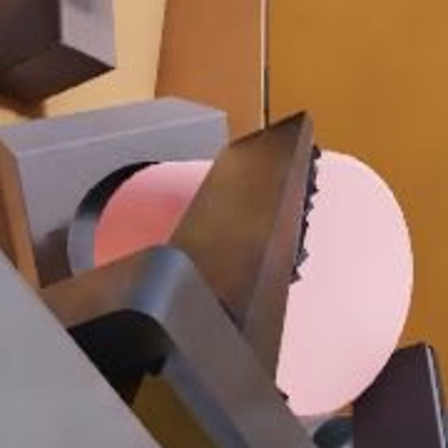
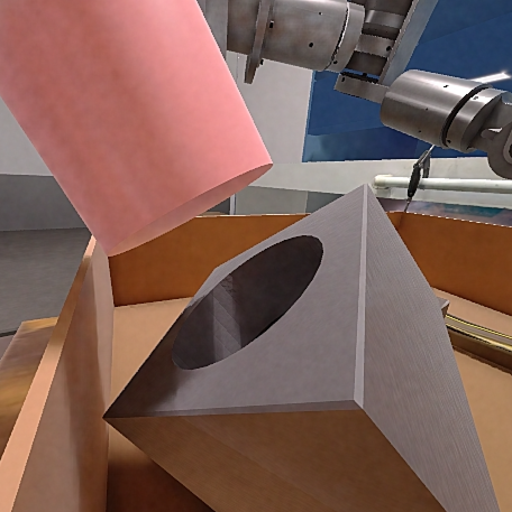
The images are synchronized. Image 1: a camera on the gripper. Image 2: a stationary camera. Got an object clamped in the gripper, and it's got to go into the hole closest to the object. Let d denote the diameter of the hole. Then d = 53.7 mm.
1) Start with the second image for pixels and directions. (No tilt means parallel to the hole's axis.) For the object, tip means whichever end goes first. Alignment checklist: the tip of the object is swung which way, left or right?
left

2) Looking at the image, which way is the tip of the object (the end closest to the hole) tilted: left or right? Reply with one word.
left

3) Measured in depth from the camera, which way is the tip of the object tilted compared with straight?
Toward the camera

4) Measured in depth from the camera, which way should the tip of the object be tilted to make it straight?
Away from the camera

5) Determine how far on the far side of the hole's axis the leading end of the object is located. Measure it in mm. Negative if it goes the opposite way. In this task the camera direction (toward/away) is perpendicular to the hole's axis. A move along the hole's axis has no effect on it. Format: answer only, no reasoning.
4.3

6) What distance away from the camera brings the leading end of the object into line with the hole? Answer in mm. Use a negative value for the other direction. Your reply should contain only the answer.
-4.3

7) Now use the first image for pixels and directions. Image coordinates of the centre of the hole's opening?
(145, 235)

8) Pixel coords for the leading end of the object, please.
(174, 243)

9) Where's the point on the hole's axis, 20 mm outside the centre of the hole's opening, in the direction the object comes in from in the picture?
(167, 254)

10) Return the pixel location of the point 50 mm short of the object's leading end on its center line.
(266, 268)

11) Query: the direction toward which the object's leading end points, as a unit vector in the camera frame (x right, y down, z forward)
[-0.59, 0.01, 0.81]

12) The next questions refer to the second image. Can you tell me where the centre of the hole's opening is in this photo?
(241, 293)

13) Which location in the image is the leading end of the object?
(192, 212)

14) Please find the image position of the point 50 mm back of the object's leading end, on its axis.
(94, 38)

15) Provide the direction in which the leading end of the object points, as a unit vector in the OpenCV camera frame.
[0.48, 0.86, 0.17]

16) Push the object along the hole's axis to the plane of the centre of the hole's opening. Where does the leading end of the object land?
(249, 280)

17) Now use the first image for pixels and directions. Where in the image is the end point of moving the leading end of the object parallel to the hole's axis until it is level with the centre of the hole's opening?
(144, 219)

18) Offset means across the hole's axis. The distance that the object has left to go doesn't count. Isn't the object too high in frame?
Yes

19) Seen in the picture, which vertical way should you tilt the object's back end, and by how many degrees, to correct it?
Down, 11°

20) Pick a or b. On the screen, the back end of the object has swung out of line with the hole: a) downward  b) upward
b
